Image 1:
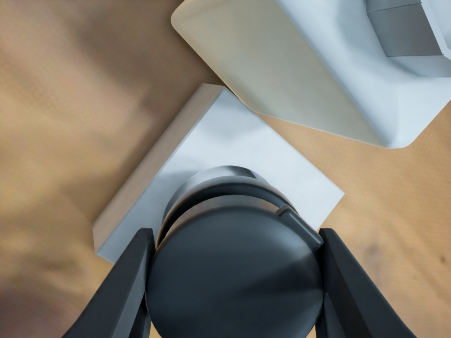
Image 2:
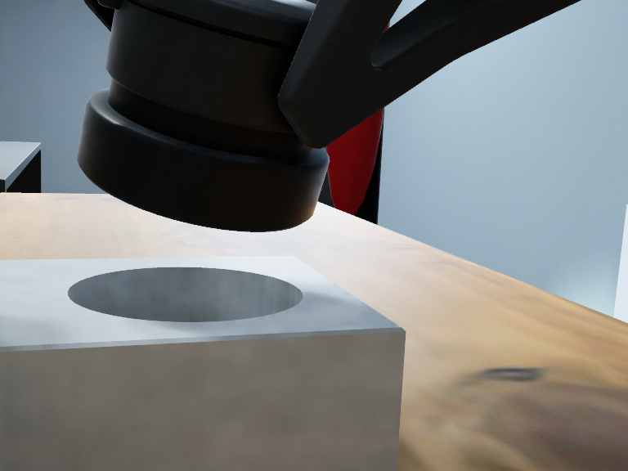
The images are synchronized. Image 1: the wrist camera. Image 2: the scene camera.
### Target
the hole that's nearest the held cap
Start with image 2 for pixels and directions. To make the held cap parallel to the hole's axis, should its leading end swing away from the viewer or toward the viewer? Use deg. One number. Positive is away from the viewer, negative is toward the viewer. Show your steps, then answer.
If it were straight, the held cap would be seen about 85° from end-on
It's seen about 72° from end-on
Its back end leans 85 - 72 = 13° toward the viewer, so its leading end points away from the viewer
=> -13
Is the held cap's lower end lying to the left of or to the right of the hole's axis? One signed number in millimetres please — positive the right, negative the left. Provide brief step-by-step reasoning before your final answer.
Leading end at [198, 184], hole at [187, 290]
Gap along the axis ≈ 21.5 mm
Pushed straight in, it lands at [196, 296]
Its miss has a component of 8.4 px to the right
Scale that way ≈ 5.22 px/mm
Offset = 8.4 / 5.22 = 1.6 mm
=> 1.6
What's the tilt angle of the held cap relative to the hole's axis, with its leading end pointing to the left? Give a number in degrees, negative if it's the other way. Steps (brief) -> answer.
Leading end at [198, 184]
30 mm back along its center line: [234, 22]
If it were straight, that would be at [202, 17]
The difference has a component of 31.5 px to the right
At about 5.72 px/mm, that's 31.5 / 5.72 = 5.5 mm
Its back end leans asin(5.5 / 30) = 11° that way, so its leading end points to the left
=> 11
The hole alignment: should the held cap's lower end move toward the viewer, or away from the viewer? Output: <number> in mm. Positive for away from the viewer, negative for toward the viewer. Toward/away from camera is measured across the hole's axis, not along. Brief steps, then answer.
Image 2: leading end at [198, 184], hole at [187, 290]
Image 1: leading end at [232, 243], hole at [224, 225]
Let g be the gap along the axis, d the offset away from image 2's camera, and s the offset to the right in image 2
s ≈ 1.6 mm
In image 2 it looks 19.8 mm out along the axis: 0.97 g + 0.23 d = 19.8
In image 1 it looks 5.8 mm out along the axis: 0.48 g + 0.88 d + 0.02 s = 5.8
Solving: g = 21.7 mm, d = -5.3 mm
=> 5.3
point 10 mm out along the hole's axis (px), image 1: [233, 235]
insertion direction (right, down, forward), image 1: [-0.33, -0.23, 0.92]
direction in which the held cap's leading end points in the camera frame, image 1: [-0.05, -0.19, 0.98]
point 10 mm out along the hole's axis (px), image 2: [188, 240]
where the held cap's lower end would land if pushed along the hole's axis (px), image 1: [211, 219]
